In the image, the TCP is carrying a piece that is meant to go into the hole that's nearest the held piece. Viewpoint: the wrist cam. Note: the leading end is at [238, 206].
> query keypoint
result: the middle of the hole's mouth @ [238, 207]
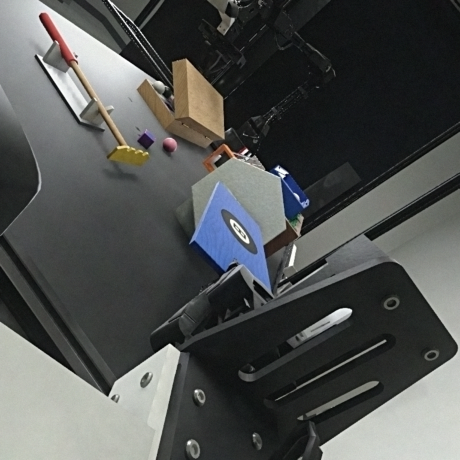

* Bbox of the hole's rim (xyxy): [217, 180, 259, 235]
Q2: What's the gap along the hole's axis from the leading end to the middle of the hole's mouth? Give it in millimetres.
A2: Can't tell exactly from nearly end-on: roughly 0 to 26 mm. A look from the side would help.
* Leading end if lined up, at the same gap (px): [238, 205]
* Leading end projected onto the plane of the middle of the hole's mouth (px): [238, 207]
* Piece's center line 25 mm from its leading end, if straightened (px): [239, 203]
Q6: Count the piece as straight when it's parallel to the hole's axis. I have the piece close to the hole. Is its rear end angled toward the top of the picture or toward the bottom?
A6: Bottom
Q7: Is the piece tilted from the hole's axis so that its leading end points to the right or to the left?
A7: Right
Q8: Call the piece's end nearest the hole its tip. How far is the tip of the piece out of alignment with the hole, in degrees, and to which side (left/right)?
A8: 2 degrees, right
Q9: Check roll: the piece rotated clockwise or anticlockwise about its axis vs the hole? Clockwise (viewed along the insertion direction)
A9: Anticlockwise
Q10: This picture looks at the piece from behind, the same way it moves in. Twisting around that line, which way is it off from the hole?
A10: Counterclockwise.
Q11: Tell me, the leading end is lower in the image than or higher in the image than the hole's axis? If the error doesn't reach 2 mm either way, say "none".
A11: none
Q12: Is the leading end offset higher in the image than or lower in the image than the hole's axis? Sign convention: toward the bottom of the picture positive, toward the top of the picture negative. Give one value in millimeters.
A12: 0.1
